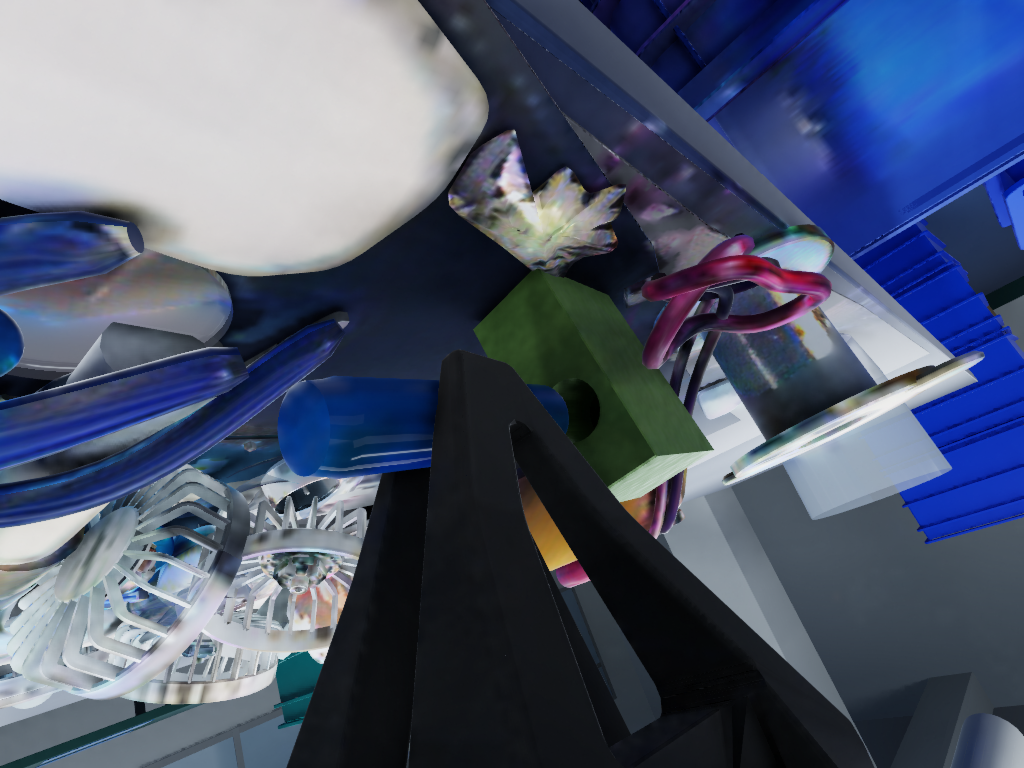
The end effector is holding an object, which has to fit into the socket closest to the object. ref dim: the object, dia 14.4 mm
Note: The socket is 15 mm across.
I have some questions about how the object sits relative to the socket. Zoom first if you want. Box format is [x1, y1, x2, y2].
[290, 230, 600, 540]
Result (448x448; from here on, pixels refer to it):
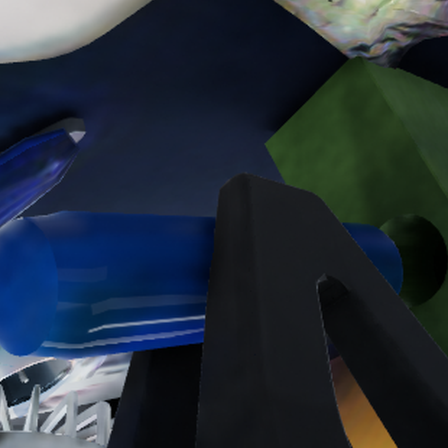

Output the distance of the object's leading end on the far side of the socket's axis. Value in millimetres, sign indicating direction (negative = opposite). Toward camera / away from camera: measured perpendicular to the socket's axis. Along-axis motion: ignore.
-0.9

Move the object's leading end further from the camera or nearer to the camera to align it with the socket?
further

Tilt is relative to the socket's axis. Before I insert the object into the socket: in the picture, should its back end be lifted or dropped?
Lifted

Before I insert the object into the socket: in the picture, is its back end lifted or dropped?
Dropped

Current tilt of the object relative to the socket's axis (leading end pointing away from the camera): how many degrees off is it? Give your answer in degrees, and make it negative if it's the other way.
-1
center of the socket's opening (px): (406, 260)
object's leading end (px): (367, 271)
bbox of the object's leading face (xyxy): [329, 224, 407, 318]
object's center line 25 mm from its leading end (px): (251, 277)
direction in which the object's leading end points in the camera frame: [0.62, 0.02, 0.79]
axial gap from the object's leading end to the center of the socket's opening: 12.5 mm
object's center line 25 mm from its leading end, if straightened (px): (253, 268)
